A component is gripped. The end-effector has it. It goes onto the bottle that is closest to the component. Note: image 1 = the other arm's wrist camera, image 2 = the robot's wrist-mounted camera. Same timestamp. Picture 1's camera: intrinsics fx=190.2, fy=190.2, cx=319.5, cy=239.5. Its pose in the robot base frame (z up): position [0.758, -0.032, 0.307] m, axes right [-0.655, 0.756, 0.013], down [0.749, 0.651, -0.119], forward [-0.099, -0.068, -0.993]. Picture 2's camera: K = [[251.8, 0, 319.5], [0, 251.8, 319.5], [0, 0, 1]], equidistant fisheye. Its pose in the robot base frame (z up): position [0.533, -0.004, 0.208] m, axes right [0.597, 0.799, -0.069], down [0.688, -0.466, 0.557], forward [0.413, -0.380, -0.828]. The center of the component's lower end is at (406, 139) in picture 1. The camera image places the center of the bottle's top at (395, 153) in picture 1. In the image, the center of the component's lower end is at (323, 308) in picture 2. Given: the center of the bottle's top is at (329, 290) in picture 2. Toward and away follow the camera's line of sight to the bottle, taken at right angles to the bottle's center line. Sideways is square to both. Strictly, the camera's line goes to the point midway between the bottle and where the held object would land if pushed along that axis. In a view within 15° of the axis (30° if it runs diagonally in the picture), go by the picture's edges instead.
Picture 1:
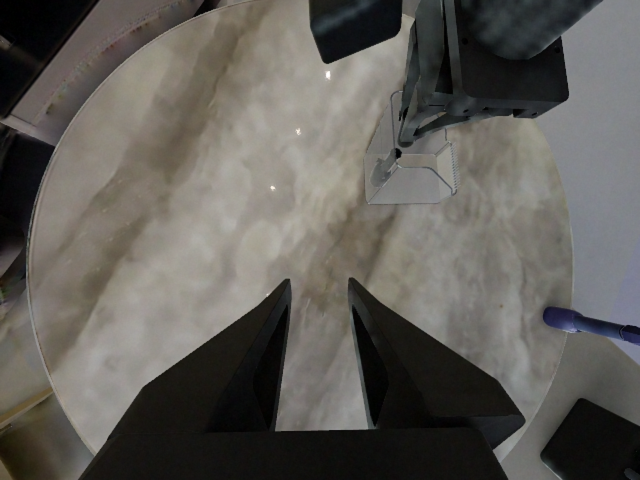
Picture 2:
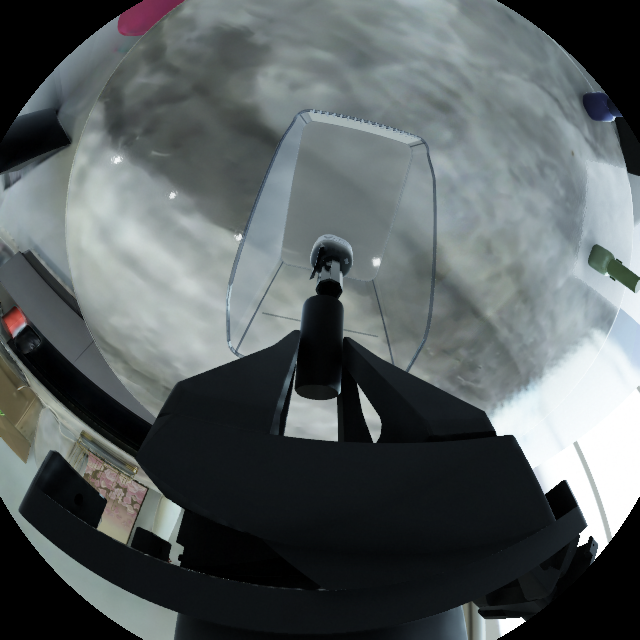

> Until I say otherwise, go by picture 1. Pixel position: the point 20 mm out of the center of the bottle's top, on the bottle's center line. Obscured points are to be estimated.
(402, 143)

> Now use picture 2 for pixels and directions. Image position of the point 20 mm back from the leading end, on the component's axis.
(320, 342)

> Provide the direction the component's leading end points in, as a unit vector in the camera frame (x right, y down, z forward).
[0.06, -0.79, 0.61]

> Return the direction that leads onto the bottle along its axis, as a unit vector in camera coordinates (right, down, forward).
[0.07, -0.56, 0.83]

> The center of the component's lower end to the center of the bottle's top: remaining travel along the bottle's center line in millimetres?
25 mm

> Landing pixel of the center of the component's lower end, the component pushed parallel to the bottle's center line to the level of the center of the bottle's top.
(325, 286)

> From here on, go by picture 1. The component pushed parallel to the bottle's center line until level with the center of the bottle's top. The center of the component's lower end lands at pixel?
(397, 151)

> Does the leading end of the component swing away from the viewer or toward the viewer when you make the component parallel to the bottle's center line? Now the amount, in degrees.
14 deg toward

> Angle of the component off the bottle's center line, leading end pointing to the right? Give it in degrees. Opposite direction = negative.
12

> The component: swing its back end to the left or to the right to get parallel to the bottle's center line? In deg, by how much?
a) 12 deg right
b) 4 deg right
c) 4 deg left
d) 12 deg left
a

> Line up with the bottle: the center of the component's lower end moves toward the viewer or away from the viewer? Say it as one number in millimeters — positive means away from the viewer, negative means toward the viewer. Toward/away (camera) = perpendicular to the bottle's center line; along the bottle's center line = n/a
-3

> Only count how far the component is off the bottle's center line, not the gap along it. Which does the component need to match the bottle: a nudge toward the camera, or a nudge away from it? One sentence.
It needs a nudge toward the camera.

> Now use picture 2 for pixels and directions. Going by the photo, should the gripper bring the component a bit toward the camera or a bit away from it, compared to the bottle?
A bit away from the camera, 2 mm.

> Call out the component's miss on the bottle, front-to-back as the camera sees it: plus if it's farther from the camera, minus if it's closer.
-2 mm
